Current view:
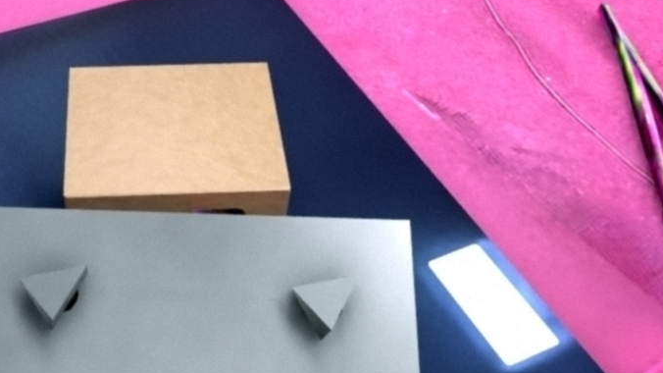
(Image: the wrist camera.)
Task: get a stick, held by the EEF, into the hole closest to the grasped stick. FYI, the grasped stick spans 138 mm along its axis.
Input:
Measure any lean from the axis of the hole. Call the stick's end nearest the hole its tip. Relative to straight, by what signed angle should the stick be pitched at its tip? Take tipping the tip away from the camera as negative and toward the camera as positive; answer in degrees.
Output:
+10°
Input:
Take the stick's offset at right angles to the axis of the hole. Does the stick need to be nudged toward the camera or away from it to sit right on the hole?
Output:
Away from it
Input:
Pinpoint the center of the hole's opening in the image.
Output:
[223, 219]
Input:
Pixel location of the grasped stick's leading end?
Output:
[204, 211]
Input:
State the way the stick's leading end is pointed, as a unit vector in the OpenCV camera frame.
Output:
[0.04, -0.63, 0.77]
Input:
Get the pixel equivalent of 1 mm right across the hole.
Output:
3.7
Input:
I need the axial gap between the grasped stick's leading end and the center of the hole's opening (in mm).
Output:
0.5
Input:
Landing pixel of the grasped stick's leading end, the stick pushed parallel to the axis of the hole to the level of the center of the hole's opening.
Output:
[204, 209]
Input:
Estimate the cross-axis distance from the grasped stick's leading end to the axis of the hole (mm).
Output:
7.0
